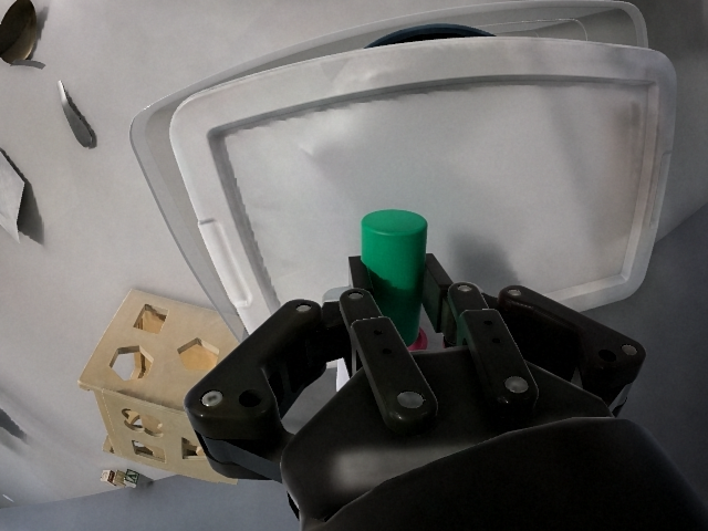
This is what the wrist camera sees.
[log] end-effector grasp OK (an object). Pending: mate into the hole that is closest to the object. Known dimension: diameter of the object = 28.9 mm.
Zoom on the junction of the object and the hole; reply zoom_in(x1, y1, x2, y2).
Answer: zoom_in(270, 200, 470, 400)
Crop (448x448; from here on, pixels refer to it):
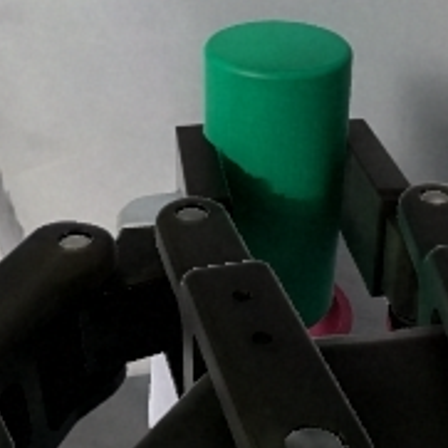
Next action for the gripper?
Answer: Swing the object's rear end 6 degrees right and 3 degrees towards the camera, pivoting on its leading end. Move the object 2 mm right. Then guide it straight in.
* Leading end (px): [269, 298]
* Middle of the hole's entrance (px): [277, 307]
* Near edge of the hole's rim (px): [268, 354]
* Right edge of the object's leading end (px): [332, 304]
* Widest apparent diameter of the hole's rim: 131 px
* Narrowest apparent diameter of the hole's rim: 89 px
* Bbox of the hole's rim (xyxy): [211, 264, 341, 355]
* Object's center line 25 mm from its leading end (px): [273, 205]
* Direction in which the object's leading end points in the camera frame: [0.02, 0.88, 0.48]
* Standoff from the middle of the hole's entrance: 3 mm
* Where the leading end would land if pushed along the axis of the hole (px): [267, 306]
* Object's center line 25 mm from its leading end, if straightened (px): [285, 210]
